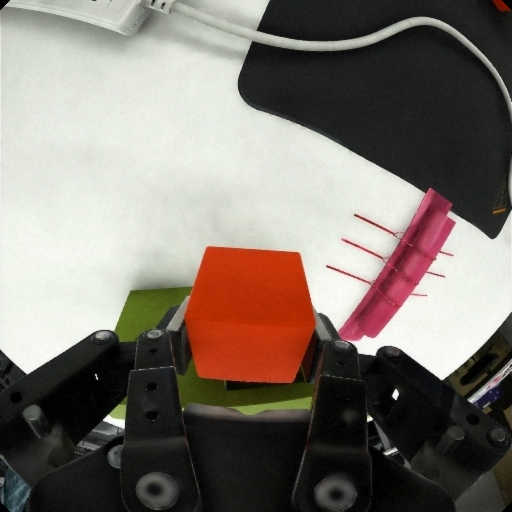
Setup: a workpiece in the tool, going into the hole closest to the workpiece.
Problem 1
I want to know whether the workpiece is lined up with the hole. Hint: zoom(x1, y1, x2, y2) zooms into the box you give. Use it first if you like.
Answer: zoom(110, 230, 360, 480)
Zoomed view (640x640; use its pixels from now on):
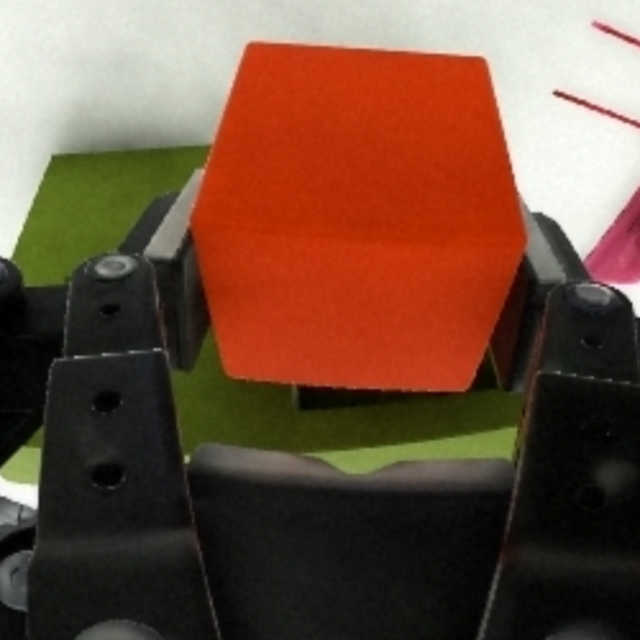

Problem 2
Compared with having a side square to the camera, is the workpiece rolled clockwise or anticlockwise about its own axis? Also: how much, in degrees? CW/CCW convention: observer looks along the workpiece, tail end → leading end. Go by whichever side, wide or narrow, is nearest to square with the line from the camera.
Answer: anticlockwise, 1 deg

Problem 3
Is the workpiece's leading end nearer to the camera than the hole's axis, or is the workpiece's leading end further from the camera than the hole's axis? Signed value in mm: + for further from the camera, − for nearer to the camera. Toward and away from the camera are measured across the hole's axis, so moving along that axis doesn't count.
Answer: -6.7

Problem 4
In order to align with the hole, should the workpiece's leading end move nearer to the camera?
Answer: no

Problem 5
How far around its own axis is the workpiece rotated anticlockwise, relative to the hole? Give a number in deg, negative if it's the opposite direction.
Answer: -7

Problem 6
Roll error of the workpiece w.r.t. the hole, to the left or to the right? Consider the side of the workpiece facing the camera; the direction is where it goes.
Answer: left

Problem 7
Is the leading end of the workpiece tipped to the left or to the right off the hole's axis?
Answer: left

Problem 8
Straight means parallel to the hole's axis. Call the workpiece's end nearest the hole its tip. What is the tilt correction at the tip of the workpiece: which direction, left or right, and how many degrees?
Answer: Right, 6°

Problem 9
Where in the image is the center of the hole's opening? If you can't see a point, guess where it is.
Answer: [389, 314]

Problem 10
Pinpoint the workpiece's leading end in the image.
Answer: [351, 293]

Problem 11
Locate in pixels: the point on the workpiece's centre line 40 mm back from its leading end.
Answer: [361, 164]

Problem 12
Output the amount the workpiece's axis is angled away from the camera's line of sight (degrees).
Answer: 35 deg

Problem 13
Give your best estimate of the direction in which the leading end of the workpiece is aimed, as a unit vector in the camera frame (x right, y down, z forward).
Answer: [-0.07, 0.83, 0.56]

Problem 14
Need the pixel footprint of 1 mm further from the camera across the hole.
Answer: 3.2

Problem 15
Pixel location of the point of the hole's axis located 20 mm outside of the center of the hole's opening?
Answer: [388, 265]

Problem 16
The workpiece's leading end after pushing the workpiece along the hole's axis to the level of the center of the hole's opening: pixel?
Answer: [356, 338]

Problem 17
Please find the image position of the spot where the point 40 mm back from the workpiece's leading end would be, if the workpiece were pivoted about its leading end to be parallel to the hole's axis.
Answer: [338, 161]
